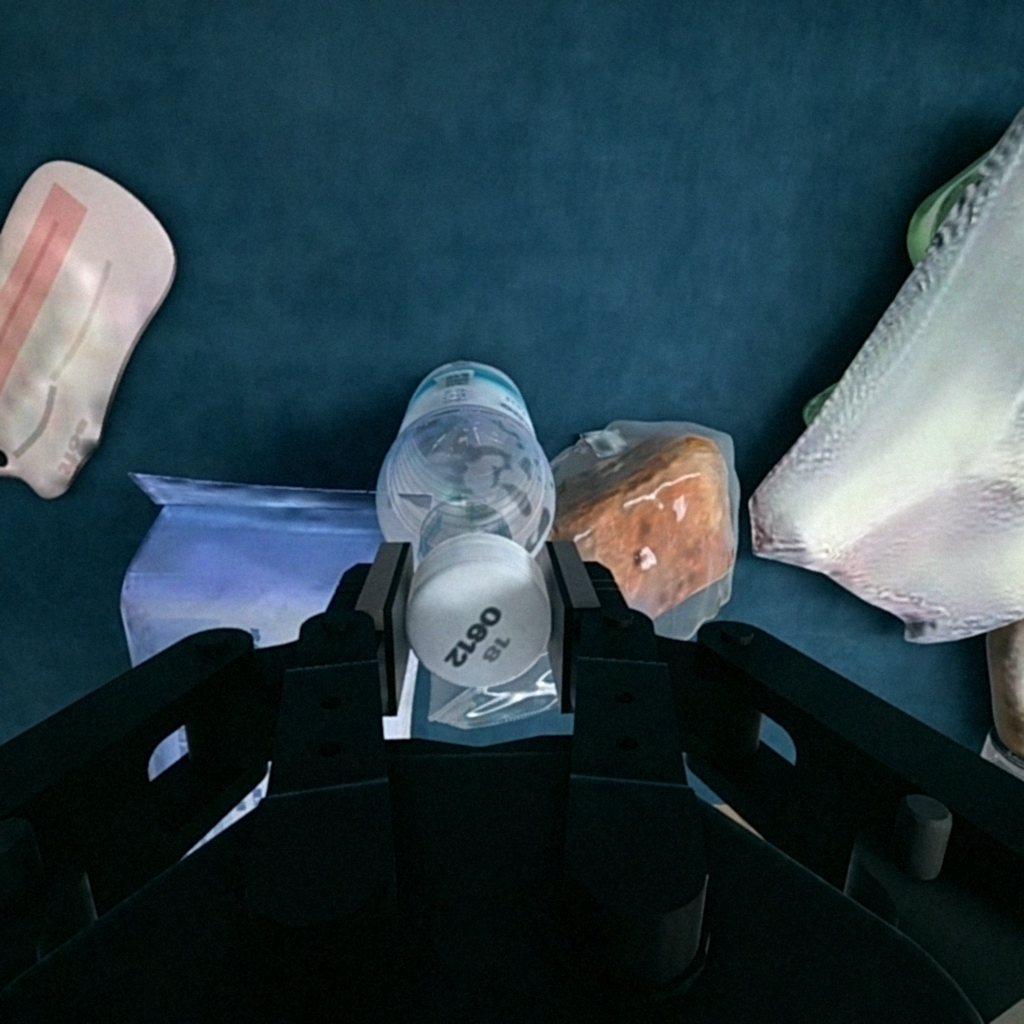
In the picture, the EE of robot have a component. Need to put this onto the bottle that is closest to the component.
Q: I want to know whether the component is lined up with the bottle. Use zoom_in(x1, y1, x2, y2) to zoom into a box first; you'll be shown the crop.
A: zoom_in(360, 460, 610, 710)
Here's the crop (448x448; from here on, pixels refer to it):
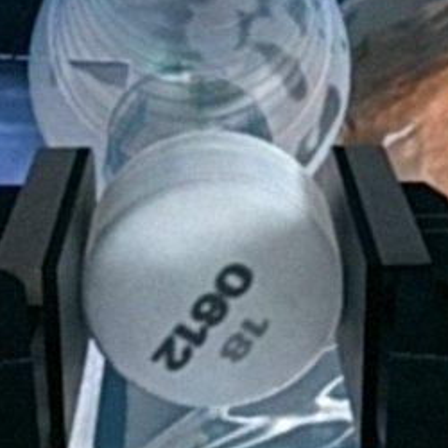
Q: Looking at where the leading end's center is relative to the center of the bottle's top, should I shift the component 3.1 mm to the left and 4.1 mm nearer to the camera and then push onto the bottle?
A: No. That move goes the wrong way. Shift the component 3.1 mm to the left and 4.1 mm further from the camera. Then guide it straight on.
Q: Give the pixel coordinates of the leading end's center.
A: (211,237)
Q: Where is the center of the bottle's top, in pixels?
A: (188,185)
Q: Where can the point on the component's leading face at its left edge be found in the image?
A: (91,238)
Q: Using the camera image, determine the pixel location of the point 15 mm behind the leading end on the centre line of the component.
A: (213,297)
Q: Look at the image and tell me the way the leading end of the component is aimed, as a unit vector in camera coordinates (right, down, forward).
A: [-0.05, -0.36, 0.93]
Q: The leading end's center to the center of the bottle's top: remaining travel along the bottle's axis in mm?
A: 23.4 mm
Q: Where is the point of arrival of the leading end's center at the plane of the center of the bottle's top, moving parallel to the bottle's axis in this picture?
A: (210,159)
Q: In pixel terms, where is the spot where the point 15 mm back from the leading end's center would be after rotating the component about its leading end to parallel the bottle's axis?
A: (213,299)
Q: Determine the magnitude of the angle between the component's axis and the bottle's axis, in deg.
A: 0.7 deg
